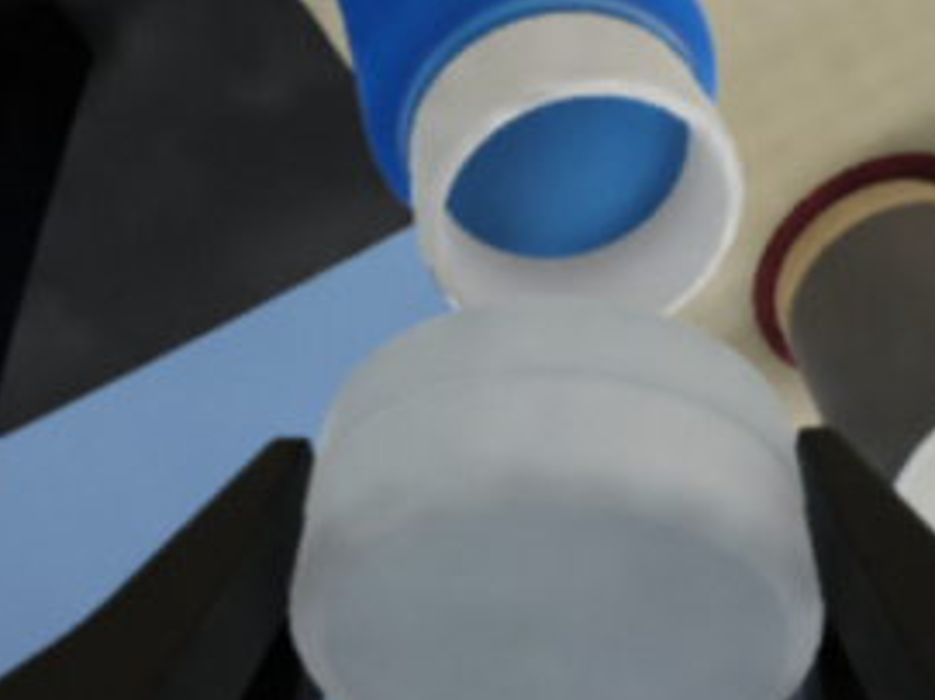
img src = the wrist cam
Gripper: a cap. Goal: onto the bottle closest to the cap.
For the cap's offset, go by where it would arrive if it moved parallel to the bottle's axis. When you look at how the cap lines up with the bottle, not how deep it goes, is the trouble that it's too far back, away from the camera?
Yes
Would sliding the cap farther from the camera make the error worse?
Yes
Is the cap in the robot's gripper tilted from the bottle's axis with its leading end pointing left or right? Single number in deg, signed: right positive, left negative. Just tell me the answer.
10
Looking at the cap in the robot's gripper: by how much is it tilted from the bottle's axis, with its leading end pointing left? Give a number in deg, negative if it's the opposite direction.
-10
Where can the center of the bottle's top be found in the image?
(585, 221)
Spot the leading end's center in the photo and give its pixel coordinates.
(557, 475)
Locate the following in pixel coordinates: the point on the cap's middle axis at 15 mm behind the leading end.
(556, 608)
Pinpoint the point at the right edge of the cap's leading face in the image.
(793, 434)
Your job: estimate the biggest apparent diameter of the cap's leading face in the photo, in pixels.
476
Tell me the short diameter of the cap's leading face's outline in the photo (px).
326
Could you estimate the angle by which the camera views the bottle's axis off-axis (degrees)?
35
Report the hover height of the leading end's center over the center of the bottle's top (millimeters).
32
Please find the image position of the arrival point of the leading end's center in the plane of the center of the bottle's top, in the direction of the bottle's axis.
(504, 266)
